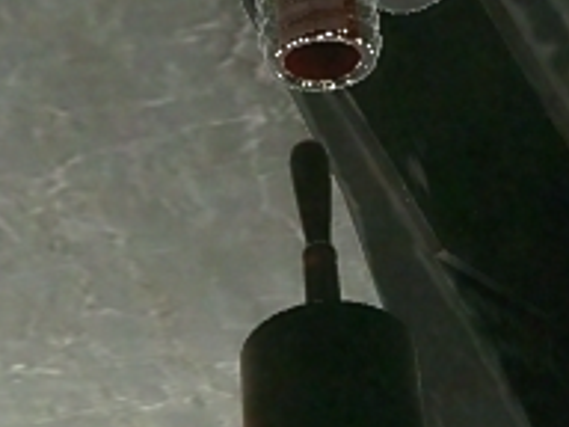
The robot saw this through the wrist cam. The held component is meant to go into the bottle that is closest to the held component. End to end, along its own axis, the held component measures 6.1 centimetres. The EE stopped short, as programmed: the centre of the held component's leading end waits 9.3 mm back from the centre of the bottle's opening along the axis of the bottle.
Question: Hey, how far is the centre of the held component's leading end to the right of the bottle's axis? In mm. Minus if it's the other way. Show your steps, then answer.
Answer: Leading end at (308, 150), bottle at (322, 61)
Gap along the axis ≈ 9.3 mm
Pushed straight in, it lands at (302, 64)
Its miss has a component of 19.4 px left
Scale that way ≈ 10.39 px/mm
Offset = 19.4 / 10.39 = 1.9 mm
Answer: -1.9
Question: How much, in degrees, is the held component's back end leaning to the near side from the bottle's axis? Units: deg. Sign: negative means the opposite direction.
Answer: 18
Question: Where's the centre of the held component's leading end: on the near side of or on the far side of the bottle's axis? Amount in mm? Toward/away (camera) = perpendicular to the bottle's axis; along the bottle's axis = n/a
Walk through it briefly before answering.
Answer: Leading end at (308, 150), bottle at (322, 61)
Gap along the axis ≈ 9.3 mm
Pushed straight in, it lands at (302, 64)
Its miss has a component of 1.0 px to the far side
Scale that way ≈ 5.4 px/mm
Offset = 1.0 / 5.4 = 0.2 mm
Answer: Far side, 0.2 mm
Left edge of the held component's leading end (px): (287, 151)
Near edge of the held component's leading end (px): (307, 135)
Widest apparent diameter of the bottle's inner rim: 76 px
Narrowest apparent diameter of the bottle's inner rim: 39 px
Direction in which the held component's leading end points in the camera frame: [-0.09, -0.78, 0.62]
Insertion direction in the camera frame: [-0.07, -0.93, 0.36]
